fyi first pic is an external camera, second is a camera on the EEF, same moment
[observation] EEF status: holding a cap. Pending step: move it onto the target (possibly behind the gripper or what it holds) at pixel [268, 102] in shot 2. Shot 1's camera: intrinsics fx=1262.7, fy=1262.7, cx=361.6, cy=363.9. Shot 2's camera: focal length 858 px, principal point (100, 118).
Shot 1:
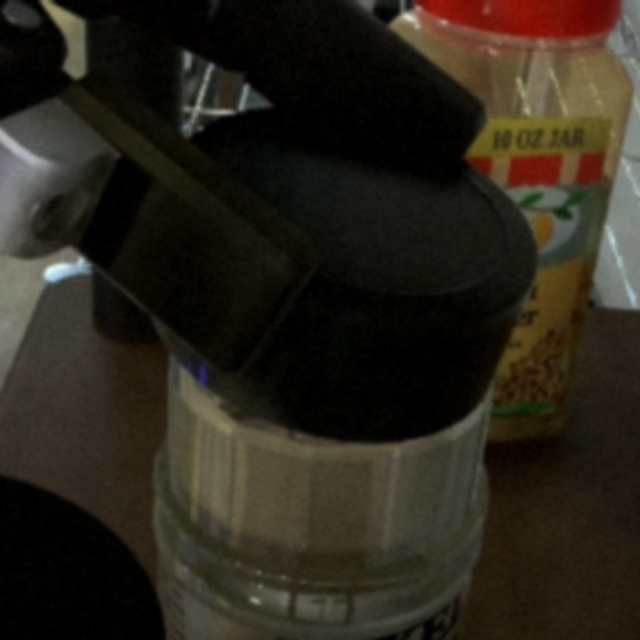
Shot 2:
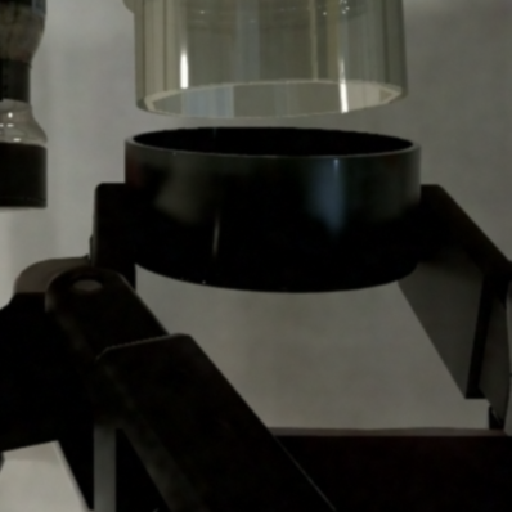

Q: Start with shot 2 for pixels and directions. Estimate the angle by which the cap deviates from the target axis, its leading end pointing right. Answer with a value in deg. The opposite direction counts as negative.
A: 3
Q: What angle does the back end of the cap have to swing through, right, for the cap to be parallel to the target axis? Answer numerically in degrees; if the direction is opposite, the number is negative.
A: 3
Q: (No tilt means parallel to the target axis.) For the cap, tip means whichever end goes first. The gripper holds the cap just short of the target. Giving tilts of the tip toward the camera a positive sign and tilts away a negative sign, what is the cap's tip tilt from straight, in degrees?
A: +12°
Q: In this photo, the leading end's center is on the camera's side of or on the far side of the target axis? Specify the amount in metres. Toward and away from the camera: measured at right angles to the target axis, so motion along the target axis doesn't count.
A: 0.0019 m to the camera's side
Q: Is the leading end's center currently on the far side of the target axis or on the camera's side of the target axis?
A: camera's side
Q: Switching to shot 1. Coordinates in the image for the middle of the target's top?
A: (332, 363)
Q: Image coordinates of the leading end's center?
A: (324, 321)
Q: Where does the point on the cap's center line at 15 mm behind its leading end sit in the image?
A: (349, 241)
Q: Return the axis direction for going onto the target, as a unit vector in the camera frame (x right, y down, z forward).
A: [-0.09, 0.85, 0.53]
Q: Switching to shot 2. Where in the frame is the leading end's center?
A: (268, 139)
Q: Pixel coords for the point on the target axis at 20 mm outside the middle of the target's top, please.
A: (272, 207)
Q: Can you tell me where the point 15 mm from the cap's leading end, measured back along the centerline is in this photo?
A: (267, 217)
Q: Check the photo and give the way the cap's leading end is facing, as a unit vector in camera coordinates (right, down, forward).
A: [0.00, -1.00, -0.08]
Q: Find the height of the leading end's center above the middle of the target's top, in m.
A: 0.0073
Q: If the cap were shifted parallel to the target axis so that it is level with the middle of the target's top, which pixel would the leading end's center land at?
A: (266, 101)
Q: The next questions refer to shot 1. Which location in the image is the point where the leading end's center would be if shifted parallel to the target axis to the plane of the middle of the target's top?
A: (321, 361)
